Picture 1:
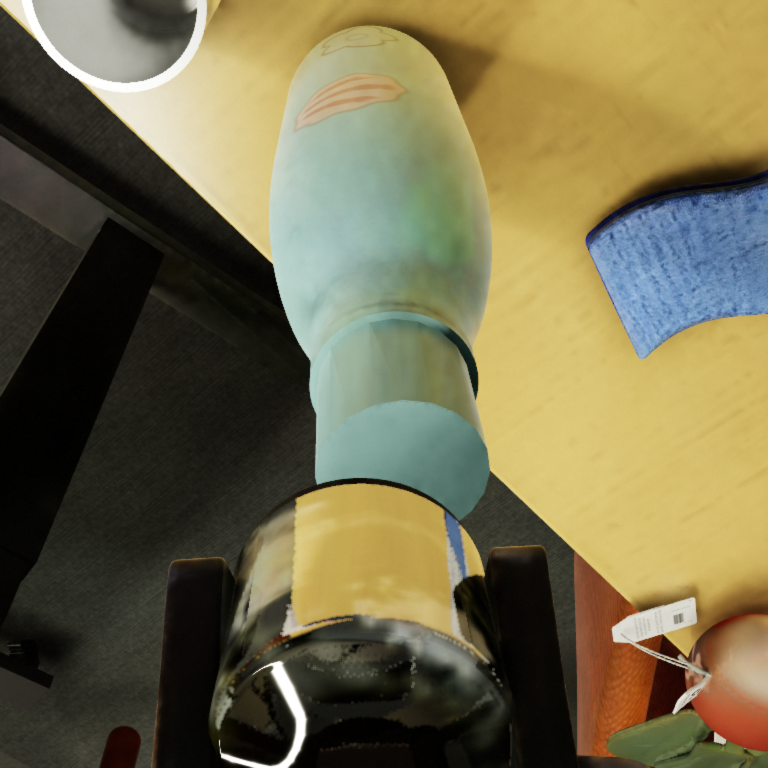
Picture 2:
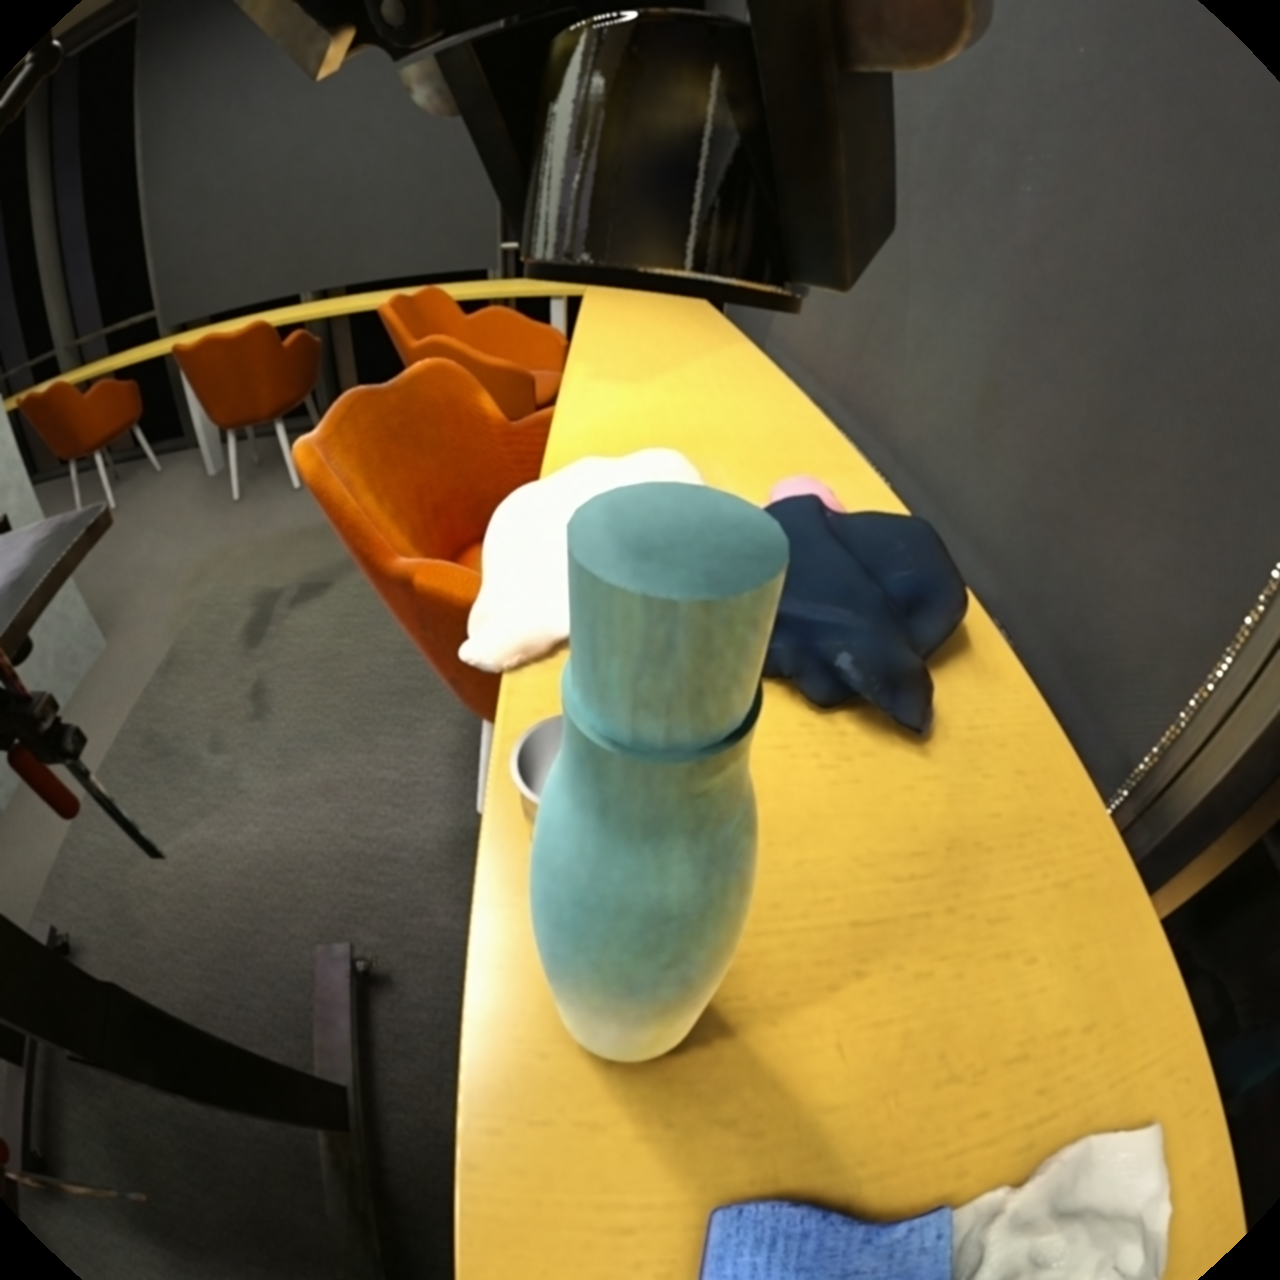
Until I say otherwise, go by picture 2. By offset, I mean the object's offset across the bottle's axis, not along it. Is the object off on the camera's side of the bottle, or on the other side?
the other side
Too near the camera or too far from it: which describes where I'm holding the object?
Too far from it.
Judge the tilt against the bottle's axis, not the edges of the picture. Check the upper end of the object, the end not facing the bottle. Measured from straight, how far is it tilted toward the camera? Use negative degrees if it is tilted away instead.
-4°
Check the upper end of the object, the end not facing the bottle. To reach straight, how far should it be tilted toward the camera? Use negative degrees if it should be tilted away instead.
4°
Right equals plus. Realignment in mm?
5 mm
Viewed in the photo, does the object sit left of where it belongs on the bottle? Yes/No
Yes
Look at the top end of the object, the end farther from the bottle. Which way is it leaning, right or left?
Right
